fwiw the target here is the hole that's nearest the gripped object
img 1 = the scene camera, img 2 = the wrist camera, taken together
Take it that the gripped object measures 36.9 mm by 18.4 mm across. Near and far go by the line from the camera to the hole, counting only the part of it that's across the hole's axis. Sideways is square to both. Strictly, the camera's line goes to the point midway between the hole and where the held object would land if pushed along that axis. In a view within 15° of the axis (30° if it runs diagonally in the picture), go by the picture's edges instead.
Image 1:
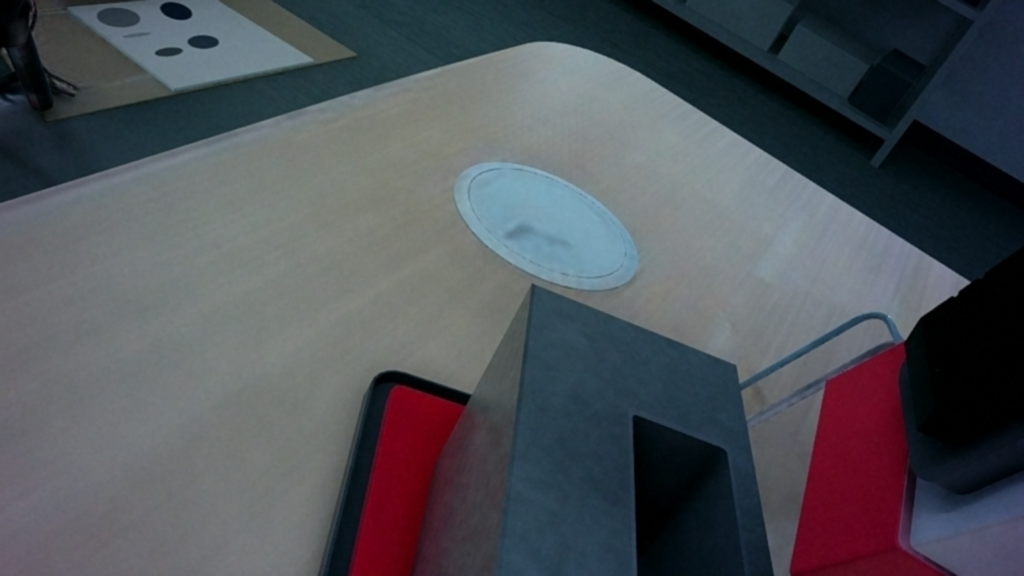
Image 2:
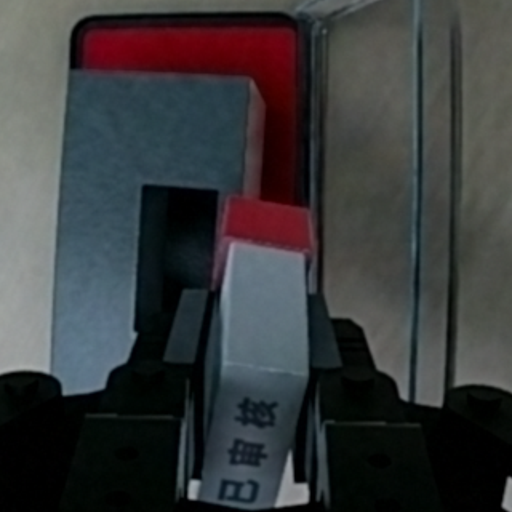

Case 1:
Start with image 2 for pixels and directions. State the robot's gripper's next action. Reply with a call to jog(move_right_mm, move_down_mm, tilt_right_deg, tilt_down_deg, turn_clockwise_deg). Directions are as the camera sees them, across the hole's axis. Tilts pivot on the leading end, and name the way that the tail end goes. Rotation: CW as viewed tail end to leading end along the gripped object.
jog(-21.4, -1.7, -3, -22, -7)
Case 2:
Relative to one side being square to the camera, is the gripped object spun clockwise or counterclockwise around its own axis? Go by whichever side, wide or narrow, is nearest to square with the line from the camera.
Clockwise
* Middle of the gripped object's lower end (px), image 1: (853, 497)
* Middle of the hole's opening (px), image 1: (687, 511)
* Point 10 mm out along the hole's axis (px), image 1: (717, 474)
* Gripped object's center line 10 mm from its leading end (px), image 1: (899, 481)
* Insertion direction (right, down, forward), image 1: [-0.39, 0.74, 0.56]
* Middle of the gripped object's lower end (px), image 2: (254, 274)
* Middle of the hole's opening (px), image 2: (175, 262)
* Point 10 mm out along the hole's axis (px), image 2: (167, 264)
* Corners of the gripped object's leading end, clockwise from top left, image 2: (228, 194), (309, 208), (278, 347), (203, 335)
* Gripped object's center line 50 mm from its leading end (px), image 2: (249, 403)
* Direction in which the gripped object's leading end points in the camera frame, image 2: [0.01, -0.40, 0.91]
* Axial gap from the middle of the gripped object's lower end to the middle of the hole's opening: 15.8 mm
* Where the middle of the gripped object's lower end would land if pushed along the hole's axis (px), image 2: (259, 269)
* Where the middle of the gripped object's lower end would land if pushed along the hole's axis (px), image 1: (798, 553)
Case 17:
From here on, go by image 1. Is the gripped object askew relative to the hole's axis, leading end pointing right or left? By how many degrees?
Left, 17 deg
